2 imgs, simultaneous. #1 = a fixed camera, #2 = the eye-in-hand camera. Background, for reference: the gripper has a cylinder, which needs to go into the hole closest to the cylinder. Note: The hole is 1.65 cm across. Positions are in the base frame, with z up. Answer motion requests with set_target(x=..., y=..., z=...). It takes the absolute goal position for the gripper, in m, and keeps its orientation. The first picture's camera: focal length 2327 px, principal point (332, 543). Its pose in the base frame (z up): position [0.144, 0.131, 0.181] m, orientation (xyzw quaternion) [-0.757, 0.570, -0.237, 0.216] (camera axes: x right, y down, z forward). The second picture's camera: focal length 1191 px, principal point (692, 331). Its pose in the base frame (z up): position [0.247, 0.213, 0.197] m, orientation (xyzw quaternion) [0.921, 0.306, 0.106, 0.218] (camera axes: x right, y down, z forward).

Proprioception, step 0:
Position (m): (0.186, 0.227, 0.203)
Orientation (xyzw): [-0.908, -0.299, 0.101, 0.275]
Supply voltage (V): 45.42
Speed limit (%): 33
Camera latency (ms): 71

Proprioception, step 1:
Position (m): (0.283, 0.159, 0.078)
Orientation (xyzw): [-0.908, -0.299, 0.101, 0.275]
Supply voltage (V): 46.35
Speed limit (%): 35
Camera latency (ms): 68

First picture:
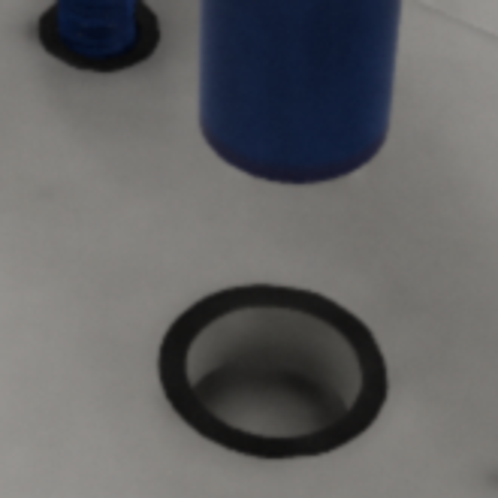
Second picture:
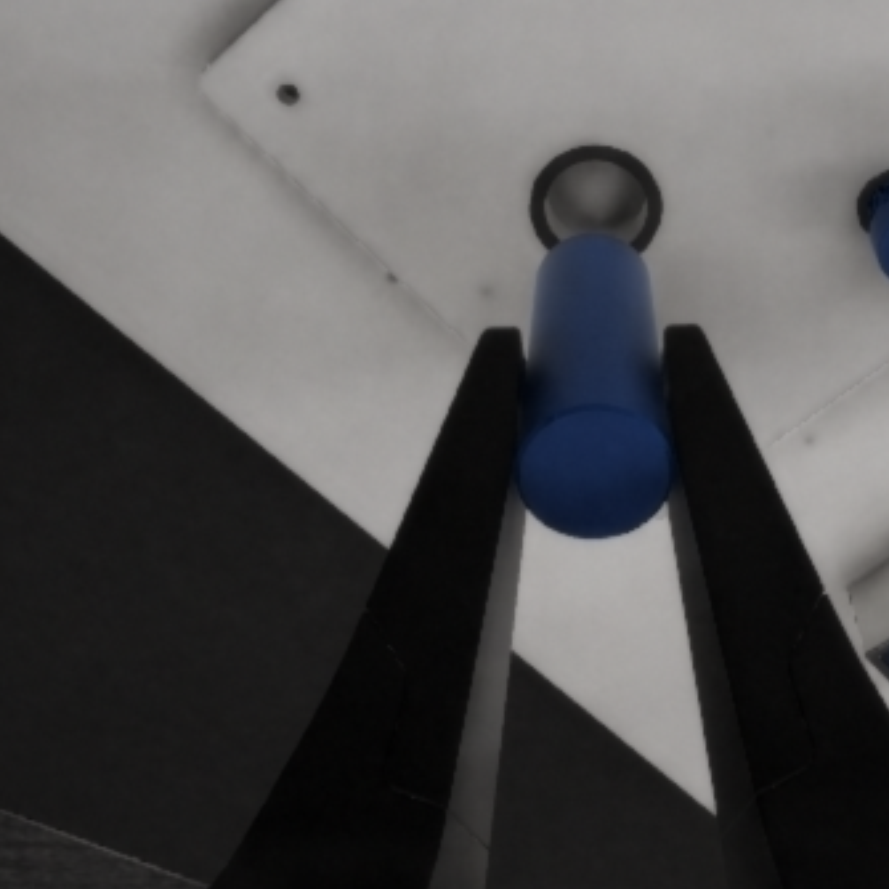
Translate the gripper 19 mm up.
set_target(x=0.283, y=0.159, z=0.097)

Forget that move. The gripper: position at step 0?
(0.186, 0.227, 0.203)

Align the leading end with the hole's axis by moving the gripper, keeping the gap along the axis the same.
set_target(x=0.284, y=0.158, z=0.078)
